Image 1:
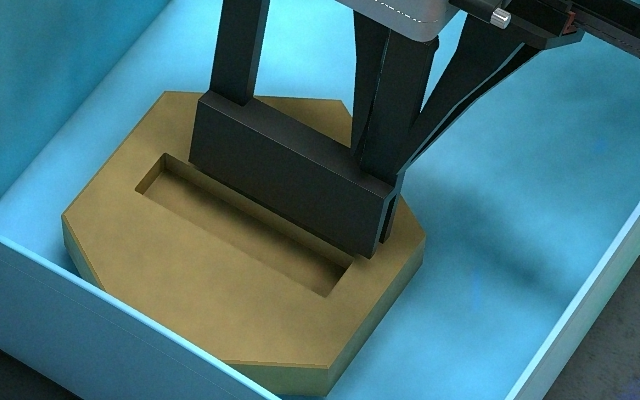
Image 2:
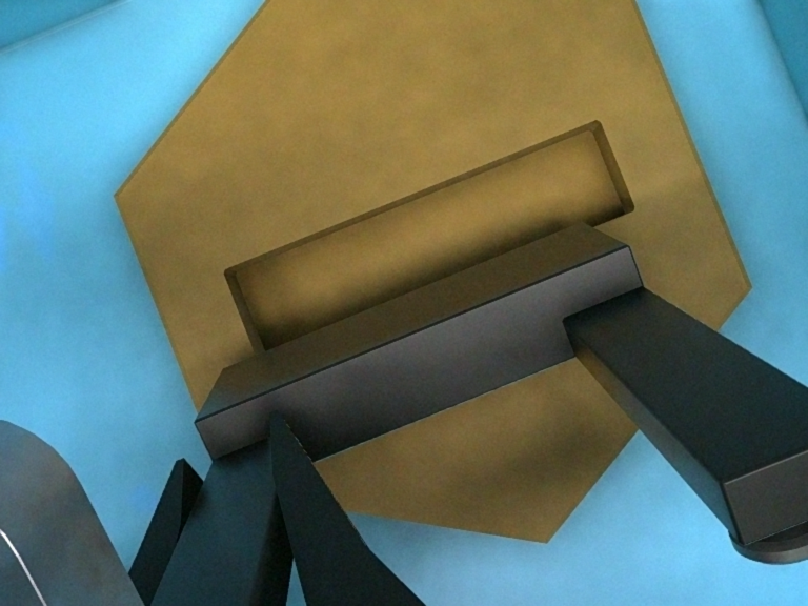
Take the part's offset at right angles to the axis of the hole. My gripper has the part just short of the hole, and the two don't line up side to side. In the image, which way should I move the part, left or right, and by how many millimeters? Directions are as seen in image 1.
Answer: Left, 17.1 mm
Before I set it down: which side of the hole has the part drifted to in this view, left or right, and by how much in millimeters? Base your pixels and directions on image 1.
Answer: Right, 17.1 millimeters
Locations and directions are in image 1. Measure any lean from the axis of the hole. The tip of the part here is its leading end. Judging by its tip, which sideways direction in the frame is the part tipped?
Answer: Left
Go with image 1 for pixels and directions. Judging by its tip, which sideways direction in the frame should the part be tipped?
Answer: Right
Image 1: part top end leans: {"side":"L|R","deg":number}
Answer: {"side":"R","deg":7}
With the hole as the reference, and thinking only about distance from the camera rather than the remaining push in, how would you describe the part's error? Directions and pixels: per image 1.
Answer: Further from the camera than the target
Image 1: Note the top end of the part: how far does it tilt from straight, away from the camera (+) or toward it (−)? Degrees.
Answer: 12°
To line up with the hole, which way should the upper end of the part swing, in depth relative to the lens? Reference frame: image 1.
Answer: Toward the lens
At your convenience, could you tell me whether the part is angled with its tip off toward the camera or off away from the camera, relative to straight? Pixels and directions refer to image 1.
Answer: Toward
